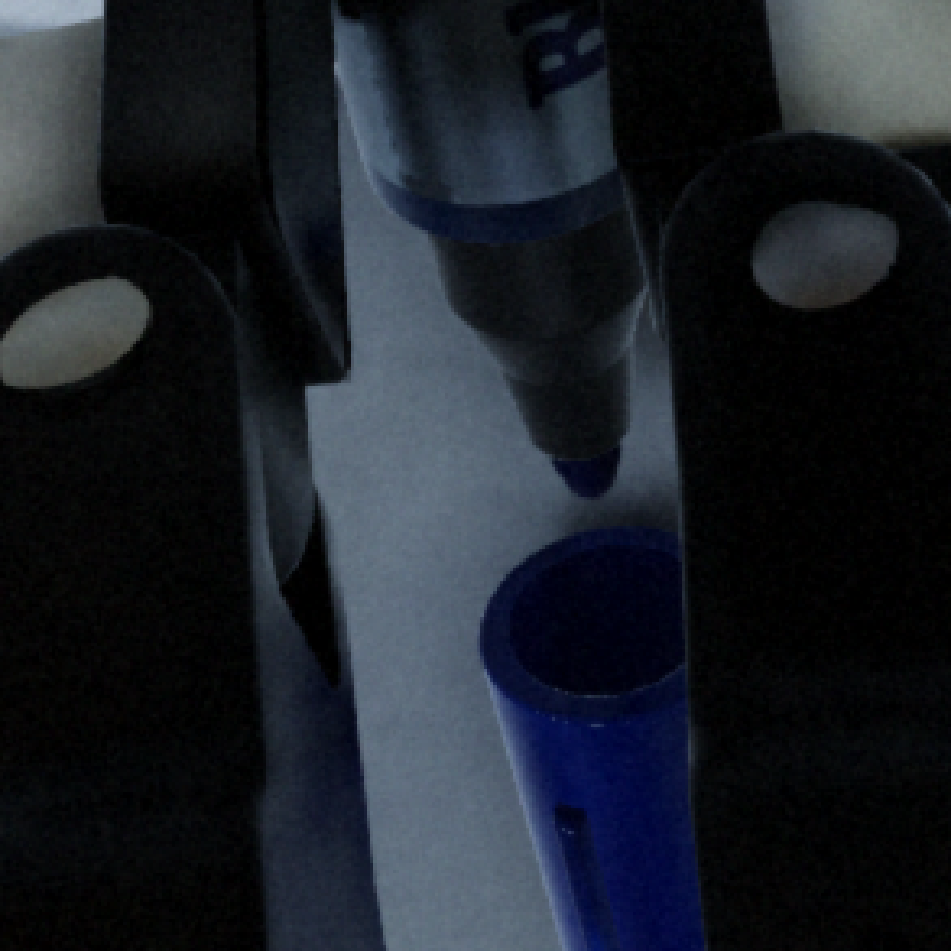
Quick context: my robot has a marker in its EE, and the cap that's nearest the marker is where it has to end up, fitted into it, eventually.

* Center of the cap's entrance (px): (609, 618)
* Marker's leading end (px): (594, 493)
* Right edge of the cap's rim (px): (710, 596)
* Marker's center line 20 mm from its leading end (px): (549, 273)
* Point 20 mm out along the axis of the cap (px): (561, 396)
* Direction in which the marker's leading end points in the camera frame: [0.15, 0.70, 0.70]
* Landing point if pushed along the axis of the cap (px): (614, 591)
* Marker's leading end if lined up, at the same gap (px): (588, 520)
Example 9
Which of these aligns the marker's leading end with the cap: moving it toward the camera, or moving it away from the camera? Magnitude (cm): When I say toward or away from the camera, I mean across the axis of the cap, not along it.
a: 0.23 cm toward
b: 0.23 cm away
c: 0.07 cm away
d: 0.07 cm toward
a
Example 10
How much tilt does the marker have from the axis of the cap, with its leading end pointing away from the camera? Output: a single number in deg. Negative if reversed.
5
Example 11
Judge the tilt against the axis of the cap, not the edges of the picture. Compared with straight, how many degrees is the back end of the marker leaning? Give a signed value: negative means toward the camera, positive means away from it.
-5°
